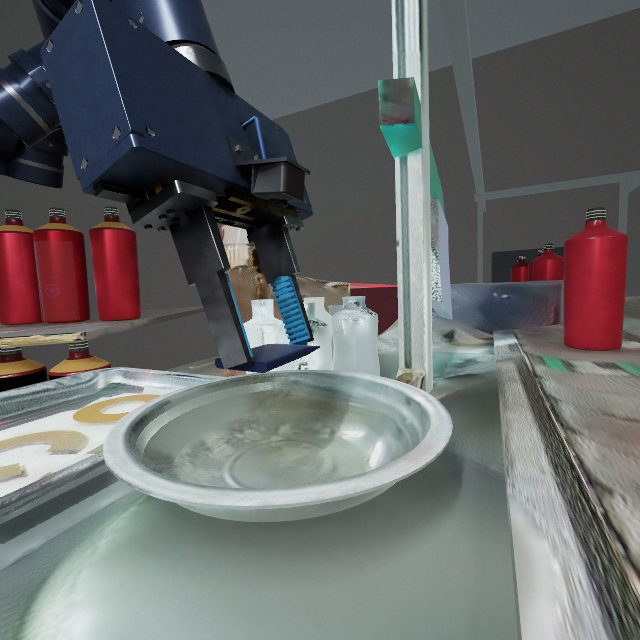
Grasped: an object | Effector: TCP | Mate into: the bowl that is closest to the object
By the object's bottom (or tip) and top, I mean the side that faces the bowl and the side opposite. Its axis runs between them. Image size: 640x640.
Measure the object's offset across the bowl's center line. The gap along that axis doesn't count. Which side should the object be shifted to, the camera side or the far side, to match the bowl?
The far side, 10.2 mm.
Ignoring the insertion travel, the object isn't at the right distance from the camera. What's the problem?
It's too close to the camera.
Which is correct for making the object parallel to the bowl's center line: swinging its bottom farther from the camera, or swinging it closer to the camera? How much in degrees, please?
Closer, 1.0°
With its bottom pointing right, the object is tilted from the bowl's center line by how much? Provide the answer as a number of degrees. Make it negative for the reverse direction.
-0.5
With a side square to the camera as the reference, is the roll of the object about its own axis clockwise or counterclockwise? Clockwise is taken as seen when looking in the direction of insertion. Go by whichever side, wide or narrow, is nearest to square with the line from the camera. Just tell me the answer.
Clockwise
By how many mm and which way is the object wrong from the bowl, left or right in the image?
9.5 mm left
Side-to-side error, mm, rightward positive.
-9.5 mm
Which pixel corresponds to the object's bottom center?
(269, 359)
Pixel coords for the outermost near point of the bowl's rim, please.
(295, 485)
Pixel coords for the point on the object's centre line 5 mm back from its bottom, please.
(269, 351)
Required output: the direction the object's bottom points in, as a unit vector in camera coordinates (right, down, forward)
[0.03, 0.99, 0.10]
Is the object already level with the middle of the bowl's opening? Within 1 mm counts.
No
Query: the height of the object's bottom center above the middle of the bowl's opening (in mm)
36.0 mm
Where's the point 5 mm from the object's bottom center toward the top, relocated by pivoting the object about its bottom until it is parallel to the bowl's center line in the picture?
(269, 351)
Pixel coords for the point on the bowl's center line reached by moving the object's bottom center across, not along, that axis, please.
(284, 355)
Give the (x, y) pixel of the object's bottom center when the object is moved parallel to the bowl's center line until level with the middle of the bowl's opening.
(272, 415)
